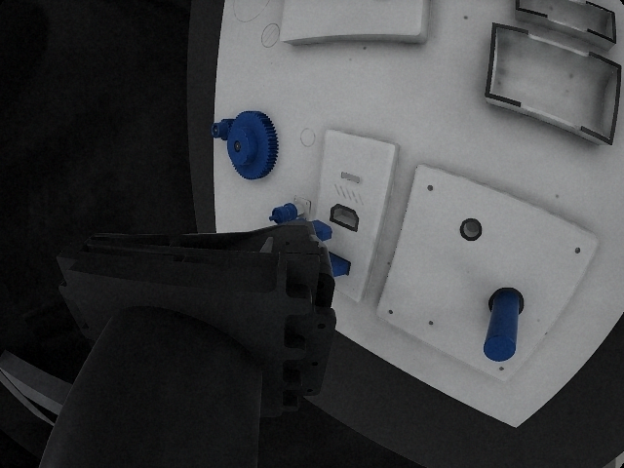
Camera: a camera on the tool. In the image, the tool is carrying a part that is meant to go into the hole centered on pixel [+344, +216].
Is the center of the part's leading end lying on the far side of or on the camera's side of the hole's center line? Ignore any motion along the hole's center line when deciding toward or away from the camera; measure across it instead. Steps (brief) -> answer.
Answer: Leading end at (323, 228), hole at (344, 216)
Gap along the axis ≈ 12.9 mm
Pushed straight in, it lands at (334, 223)
Its miss has a component of 11.3 px away from the camera
Scale that way ≈ 1.14 px/mm
Offset = 11.3 / 1.14 = 9.9 mm
So: Far side
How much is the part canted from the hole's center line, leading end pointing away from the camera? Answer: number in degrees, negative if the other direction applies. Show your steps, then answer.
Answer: If it were straight, the part would be seen about 42° from end-on
It's seen about 50° from end-on
Its rear end leans 50 - 42 = 8° away from the camera, so its leading end points towards the camera
So: -8
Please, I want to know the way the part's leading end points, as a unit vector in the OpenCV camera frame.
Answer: [0.76, -0.24, 0.60]
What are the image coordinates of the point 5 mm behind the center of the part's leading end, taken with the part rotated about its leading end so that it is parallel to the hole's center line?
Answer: (318, 230)
